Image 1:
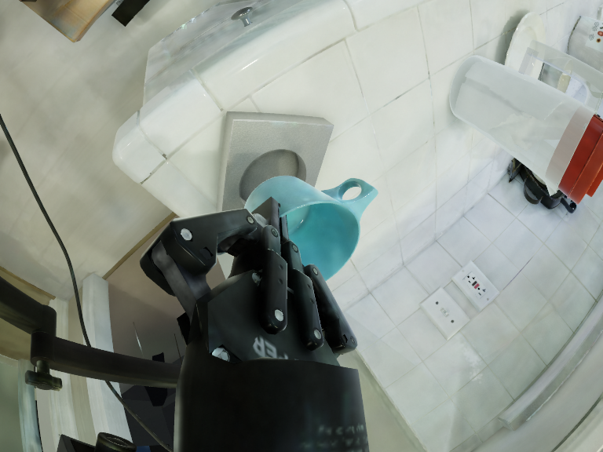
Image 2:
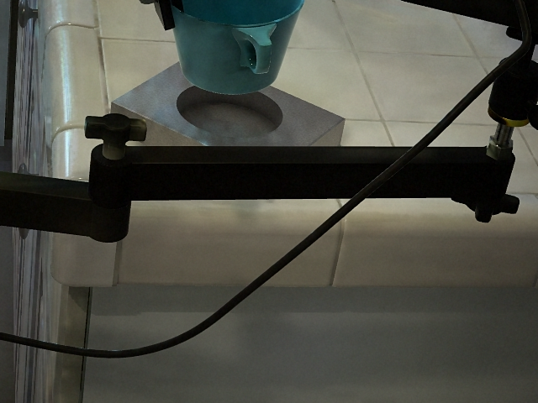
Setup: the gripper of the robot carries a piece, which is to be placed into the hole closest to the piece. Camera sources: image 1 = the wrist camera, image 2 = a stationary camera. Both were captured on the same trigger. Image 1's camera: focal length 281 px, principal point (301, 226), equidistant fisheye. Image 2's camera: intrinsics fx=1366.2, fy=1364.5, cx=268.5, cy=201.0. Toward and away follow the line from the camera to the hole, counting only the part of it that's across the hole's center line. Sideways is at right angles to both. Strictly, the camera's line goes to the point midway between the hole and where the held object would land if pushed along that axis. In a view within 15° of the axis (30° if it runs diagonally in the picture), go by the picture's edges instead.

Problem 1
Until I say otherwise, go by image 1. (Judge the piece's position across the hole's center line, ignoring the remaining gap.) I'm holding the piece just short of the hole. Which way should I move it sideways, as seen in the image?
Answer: Right.

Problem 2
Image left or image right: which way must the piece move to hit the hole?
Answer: Image right

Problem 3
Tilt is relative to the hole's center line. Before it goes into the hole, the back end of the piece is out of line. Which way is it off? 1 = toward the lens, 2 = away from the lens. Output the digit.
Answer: 1

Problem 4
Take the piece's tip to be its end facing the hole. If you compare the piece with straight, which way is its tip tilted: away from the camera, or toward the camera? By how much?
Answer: Away from the camera, 5 degrees

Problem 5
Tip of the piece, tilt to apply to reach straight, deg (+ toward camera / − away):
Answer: 5°

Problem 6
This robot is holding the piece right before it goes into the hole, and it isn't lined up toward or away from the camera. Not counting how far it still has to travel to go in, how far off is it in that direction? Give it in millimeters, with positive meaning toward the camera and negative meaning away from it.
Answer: +6.2 mm
